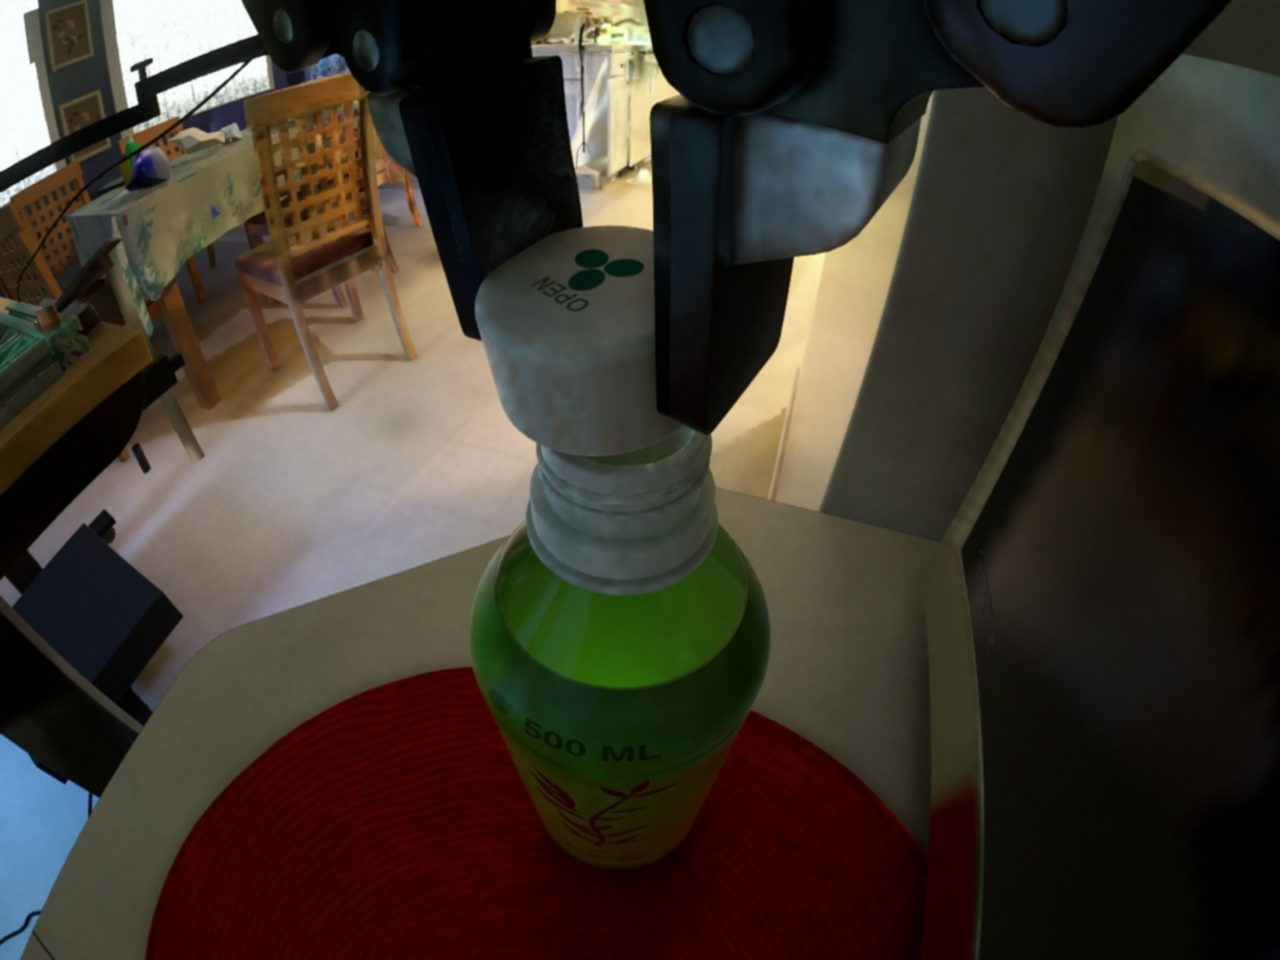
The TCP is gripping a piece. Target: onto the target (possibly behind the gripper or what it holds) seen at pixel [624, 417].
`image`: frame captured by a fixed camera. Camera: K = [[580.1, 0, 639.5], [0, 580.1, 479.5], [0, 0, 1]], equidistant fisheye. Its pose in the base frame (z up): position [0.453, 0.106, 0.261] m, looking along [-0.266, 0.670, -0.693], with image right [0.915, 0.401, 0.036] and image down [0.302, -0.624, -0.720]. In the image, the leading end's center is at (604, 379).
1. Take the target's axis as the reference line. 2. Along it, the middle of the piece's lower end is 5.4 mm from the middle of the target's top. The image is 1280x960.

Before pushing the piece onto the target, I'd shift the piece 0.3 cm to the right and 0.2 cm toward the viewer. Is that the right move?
No. Swing the piece's upper end 5.3° to the right and 8.8° away from the viewer, pivoting on its leading end. Then make that move, and guide it straight on.
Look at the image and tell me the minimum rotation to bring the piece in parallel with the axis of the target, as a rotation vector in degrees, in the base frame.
[-10, 1, 0]
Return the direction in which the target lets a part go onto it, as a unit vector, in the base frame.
[0.00, 0.00, -1.00]
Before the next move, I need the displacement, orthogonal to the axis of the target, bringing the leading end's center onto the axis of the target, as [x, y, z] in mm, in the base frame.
[3.4, -0.5, 0.0]
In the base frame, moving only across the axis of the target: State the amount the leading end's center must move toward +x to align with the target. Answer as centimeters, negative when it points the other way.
0.3
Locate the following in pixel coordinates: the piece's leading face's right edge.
(710, 373)
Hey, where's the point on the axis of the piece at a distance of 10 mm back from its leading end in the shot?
(597, 323)
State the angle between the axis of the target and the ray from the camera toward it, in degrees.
52.3
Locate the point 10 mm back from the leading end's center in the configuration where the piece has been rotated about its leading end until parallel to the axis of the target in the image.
(604, 317)
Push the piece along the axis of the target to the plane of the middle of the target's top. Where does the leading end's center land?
(604, 409)
